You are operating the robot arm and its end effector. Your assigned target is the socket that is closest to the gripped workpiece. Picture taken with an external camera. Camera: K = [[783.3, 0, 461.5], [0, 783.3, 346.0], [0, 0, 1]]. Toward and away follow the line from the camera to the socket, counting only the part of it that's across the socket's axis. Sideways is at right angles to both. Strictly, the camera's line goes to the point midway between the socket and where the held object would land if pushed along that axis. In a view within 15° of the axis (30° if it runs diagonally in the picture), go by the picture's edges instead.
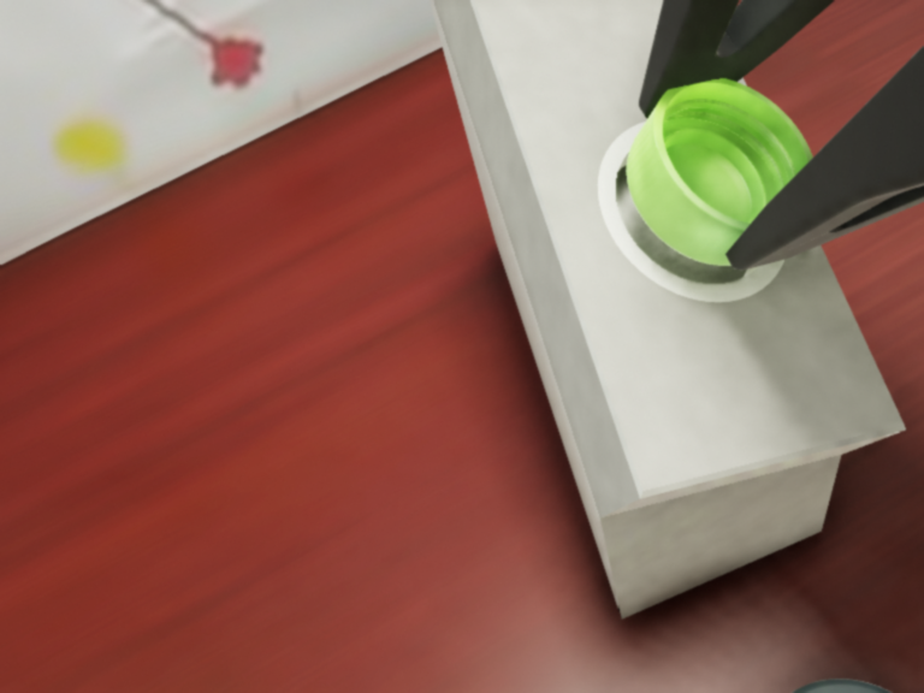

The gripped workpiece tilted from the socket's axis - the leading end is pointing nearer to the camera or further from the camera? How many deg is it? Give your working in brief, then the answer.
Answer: If it were straight, the gripped workpiece would be seen about 43° from end-on
It's seen about 46° from end-on
Its back end leans 46 - 43 = 3° further from the camera, so its leading end points nearer to the camera
=> 3° nearer
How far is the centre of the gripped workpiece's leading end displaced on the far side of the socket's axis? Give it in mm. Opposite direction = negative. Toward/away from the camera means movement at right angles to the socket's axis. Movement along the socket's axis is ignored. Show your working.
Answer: Leading end at (698, 194), socket at (695, 205)
Gap along the axis ≈ 4.4 mm
Pushed straight in, it lands at (687, 207)
Its miss has a component of 6.1 px nearer to the camera
Scale that way ≈ 4.23 px/mm
Offset = 6.1 / 4.23 = 1.4 mm
=> -1.4
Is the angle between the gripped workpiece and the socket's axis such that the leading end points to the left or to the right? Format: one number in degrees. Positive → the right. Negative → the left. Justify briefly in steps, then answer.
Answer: Leading end at (698, 194)
10 mm back along its center line: (729, 160)
If it were straight, that would be at (726, 162)
The difference has a component of 1.7 px to the right
At about 5.97 px/mm, that's 1.7 / 5.97 = 0.3 mm
Its back end leans asin(0.3 / 10) = 2° that way, so its leading end points to the left
=> -2
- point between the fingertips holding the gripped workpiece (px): (708, 182)
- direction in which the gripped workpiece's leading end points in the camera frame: [-0.25, 0.39, 0.88]
